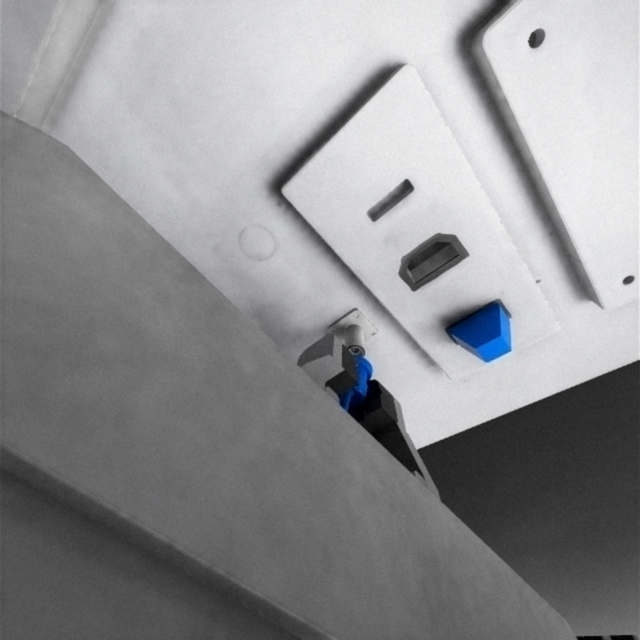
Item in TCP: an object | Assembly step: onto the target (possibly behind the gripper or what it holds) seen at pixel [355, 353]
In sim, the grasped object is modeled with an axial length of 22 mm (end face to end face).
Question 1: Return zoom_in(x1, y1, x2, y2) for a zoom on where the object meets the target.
zoom_in(300, 340, 400, 440)
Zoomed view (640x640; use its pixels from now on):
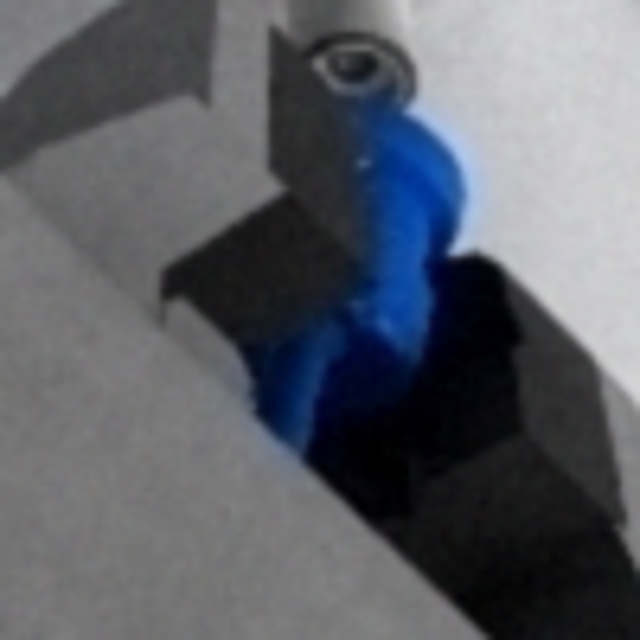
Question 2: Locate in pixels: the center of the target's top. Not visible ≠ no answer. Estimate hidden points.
[353, 86]
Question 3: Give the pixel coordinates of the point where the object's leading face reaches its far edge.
[360, 249]
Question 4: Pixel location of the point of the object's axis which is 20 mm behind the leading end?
[277, 427]
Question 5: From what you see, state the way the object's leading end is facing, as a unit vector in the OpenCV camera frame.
[0.30, -0.61, 0.74]
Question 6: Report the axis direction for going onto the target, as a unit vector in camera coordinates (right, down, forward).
[0.04, -0.58, 0.81]
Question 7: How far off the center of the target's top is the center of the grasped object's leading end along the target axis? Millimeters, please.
6.3 mm
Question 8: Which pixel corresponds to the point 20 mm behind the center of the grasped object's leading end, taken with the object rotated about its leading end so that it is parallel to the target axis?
[371, 424]
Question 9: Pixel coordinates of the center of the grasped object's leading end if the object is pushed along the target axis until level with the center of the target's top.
[348, 104]
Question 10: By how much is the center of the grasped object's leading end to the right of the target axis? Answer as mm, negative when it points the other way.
-0.4
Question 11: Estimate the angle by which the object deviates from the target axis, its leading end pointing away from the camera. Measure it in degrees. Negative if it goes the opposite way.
-2
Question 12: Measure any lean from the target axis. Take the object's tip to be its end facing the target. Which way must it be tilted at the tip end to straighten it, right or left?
left
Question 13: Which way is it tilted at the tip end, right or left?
right
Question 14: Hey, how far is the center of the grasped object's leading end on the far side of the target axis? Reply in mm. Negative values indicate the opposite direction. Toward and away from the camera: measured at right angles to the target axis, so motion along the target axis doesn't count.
+1.5
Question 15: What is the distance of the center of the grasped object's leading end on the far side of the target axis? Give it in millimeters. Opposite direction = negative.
+1.5
